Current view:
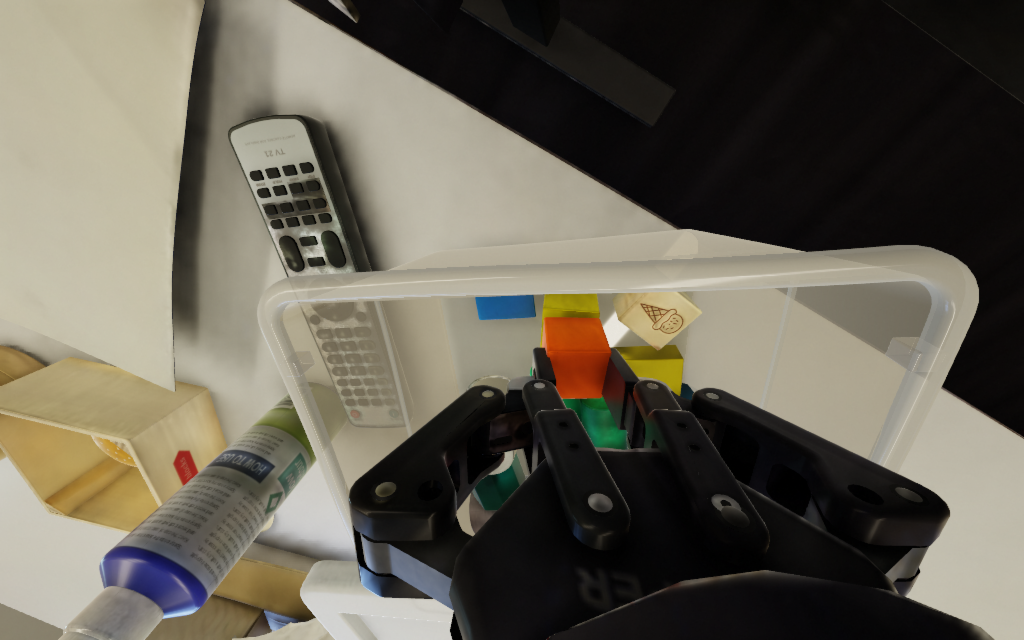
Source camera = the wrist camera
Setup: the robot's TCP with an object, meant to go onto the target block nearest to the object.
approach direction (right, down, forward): [0.14, -0.44, 0.89]

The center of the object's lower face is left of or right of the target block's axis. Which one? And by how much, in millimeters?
0 mm

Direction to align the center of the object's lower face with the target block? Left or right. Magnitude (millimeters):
0 mm

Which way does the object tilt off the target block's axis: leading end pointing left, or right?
left

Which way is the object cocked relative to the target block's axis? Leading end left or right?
left
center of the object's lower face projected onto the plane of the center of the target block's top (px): (568, 335)
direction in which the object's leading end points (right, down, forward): [-0.02, -0.56, 0.83]
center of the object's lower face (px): (568, 340)

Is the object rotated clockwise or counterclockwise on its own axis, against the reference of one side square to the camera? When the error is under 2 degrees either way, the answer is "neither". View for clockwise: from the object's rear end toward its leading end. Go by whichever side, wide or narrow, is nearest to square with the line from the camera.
clockwise
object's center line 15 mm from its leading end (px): (573, 358)

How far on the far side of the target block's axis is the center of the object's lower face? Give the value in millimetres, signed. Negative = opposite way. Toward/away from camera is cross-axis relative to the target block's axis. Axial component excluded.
0

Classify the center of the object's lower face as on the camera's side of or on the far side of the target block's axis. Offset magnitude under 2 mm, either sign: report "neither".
neither
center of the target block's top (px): (569, 335)

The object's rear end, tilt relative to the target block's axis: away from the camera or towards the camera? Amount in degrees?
away, 8.1 degrees

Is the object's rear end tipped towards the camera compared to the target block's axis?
no
